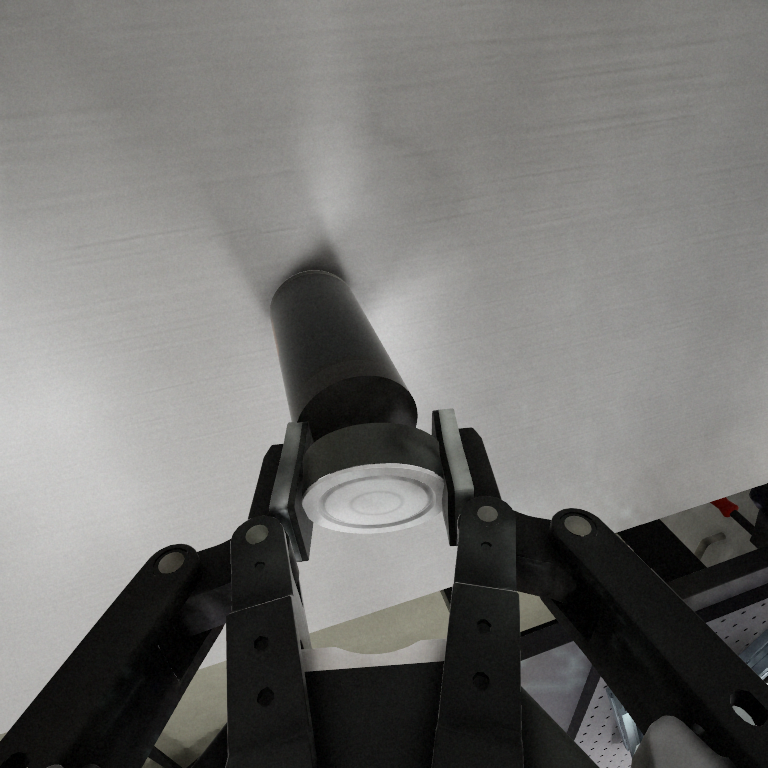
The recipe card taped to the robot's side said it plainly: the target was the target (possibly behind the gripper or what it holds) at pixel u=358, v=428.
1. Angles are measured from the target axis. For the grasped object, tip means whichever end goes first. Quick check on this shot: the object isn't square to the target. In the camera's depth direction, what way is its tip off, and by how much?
Toward the camera, 13°
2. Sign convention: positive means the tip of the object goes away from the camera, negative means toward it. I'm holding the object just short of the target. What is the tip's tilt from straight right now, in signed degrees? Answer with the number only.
-13
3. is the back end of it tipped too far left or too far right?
left
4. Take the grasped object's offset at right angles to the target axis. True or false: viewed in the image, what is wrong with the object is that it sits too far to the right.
True
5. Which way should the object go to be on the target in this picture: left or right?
left
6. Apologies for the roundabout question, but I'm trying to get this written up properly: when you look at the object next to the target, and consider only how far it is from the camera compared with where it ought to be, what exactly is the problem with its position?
It's too close to the camera
